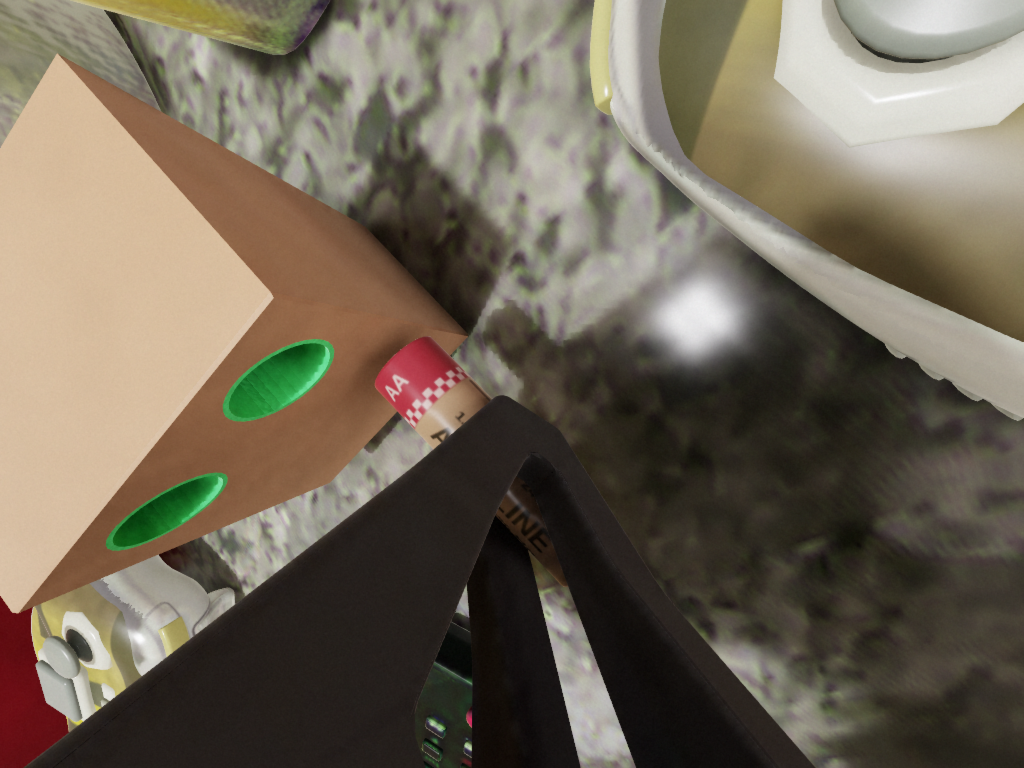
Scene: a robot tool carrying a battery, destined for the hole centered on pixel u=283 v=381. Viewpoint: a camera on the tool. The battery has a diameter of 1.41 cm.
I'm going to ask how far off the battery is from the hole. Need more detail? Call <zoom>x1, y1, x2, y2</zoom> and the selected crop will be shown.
<zoom>100, 150, 520, 570</zoom>
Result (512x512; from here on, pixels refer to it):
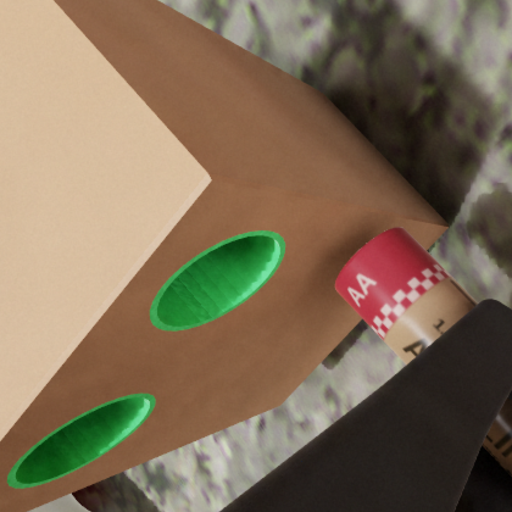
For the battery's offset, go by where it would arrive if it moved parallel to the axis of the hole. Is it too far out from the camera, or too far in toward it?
Too far out from the camera, 14.0 mm.
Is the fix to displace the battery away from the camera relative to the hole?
No
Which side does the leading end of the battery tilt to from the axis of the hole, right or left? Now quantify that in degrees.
left, 1°
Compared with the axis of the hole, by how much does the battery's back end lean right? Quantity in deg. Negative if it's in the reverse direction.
1
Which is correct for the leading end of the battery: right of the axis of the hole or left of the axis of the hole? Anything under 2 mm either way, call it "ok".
right
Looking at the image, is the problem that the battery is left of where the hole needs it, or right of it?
It's right of it.
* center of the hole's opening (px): x=223, y=281
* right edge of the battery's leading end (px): x=399, y=224
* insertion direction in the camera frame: [-0.69, -0.72, 0.12]
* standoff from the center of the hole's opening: 3.7 mm
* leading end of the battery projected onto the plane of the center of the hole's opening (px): x=350, y=236
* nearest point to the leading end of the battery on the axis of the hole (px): x=241, y=303
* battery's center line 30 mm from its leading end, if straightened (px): x=497, y=396
